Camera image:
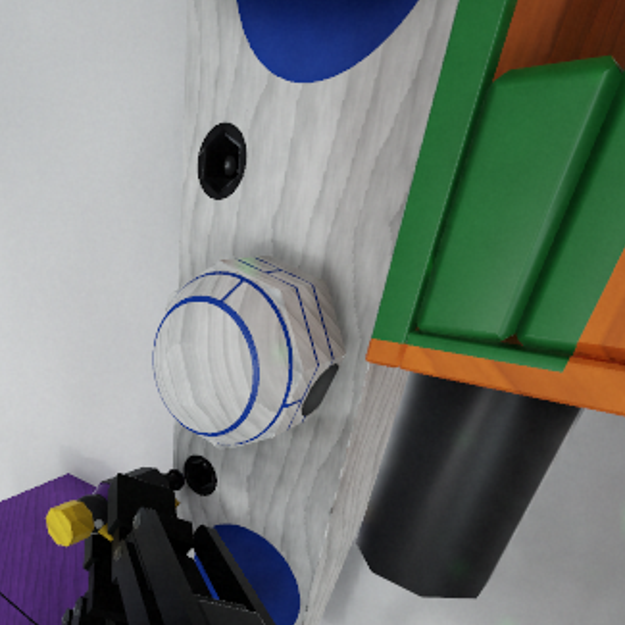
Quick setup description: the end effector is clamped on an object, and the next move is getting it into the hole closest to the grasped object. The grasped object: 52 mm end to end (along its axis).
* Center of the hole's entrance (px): [199, 475]
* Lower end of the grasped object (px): [179, 478]
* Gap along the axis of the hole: 0.1 cm
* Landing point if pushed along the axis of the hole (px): [181, 476]

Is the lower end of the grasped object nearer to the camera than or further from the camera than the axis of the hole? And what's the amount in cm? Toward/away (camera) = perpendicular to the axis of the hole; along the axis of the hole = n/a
Further, 0.8 cm

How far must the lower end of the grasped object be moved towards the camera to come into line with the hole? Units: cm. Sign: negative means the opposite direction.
0.8

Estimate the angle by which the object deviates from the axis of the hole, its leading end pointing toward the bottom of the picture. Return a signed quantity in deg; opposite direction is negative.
3

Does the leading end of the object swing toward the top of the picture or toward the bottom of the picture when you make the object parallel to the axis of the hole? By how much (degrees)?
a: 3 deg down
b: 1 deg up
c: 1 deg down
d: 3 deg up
d

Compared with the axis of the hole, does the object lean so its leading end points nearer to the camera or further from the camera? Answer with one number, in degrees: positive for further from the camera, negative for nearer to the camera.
7
